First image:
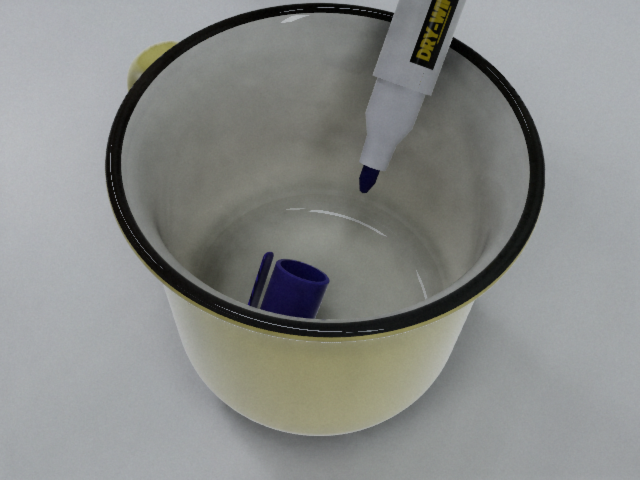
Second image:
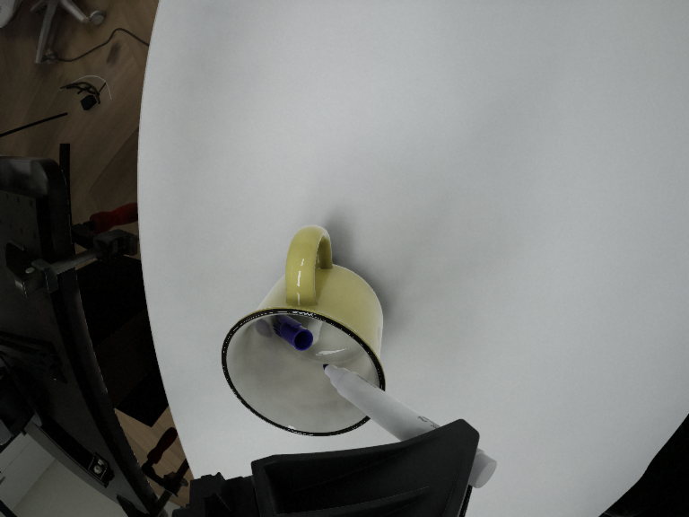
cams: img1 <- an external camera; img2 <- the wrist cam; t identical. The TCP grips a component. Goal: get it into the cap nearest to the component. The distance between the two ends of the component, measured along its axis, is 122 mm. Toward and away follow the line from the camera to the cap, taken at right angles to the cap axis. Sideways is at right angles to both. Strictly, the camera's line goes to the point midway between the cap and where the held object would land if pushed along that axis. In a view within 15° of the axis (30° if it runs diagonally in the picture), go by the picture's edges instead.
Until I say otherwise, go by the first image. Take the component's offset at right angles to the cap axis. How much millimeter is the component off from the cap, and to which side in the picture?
7.5 mm to the right
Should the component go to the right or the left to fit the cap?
It should go to the left.
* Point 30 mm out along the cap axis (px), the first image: [340, 168]
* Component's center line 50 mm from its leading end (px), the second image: [371, 400]
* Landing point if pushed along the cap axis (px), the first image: [327, 284]
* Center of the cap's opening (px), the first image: [303, 270]
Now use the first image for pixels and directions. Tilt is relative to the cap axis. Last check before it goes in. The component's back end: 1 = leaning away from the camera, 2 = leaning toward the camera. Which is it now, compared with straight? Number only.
2
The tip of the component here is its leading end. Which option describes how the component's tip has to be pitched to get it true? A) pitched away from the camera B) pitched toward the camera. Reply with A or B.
B
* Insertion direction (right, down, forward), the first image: [-0.34, 0.91, 0.25]
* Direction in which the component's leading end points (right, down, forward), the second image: [-0.53, -0.09, 0.85]
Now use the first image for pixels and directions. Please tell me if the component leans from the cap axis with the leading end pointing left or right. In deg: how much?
Right, 1°
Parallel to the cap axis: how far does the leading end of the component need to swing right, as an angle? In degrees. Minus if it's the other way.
-1
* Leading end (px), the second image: [323, 365]
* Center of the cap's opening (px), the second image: [303, 340]
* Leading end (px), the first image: [362, 193]
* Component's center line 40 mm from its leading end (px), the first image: [418, 38]
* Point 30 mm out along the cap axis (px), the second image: [325, 355]
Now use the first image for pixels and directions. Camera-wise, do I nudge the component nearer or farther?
farther
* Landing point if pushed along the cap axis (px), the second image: [304, 351]
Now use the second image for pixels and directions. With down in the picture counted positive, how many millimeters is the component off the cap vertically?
5.7 mm
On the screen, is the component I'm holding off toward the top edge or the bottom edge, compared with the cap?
bottom
